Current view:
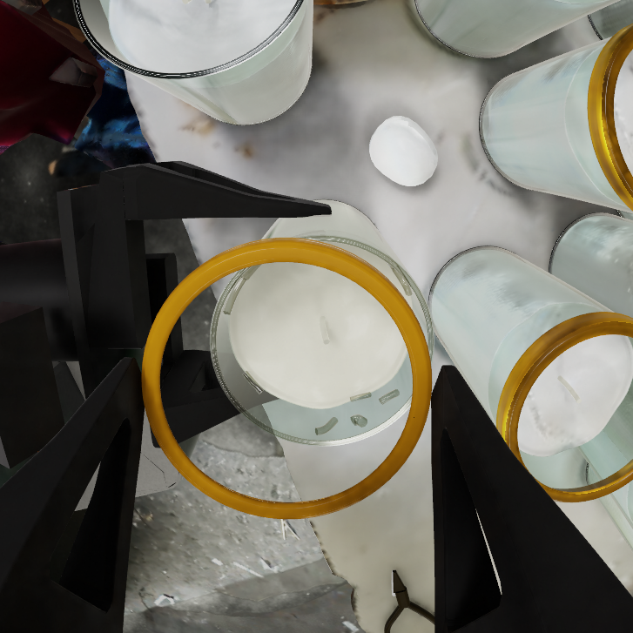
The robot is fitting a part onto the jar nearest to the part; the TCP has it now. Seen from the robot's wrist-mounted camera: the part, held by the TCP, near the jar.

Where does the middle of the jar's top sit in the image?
(322, 348)
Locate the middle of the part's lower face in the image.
(286, 382)
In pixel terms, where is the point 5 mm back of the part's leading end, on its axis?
(285, 388)
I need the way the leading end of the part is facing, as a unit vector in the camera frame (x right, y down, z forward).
[0.02, -0.33, 0.94]
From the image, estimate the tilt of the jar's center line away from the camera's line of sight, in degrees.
20°
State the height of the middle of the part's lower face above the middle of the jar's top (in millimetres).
23.9 mm
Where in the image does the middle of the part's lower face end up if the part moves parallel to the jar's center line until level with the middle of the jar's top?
(291, 350)
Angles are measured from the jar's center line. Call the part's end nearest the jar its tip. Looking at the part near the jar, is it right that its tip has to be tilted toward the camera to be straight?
Yes
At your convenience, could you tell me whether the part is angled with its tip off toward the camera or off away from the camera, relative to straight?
Away
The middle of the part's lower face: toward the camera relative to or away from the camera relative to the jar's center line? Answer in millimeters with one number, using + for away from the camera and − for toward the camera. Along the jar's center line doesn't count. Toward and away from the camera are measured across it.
1.6
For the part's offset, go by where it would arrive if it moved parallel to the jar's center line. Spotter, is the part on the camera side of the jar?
No
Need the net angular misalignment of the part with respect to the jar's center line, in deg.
7°
